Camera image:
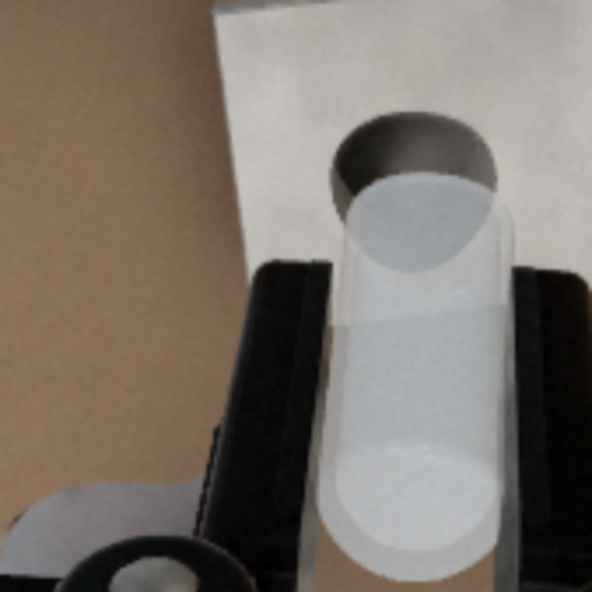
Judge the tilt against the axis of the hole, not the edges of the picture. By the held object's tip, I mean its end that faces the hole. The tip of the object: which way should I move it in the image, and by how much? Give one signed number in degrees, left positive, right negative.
5°

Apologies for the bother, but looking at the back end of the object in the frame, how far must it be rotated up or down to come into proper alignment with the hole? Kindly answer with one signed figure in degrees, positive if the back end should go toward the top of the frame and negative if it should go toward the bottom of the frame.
+22°
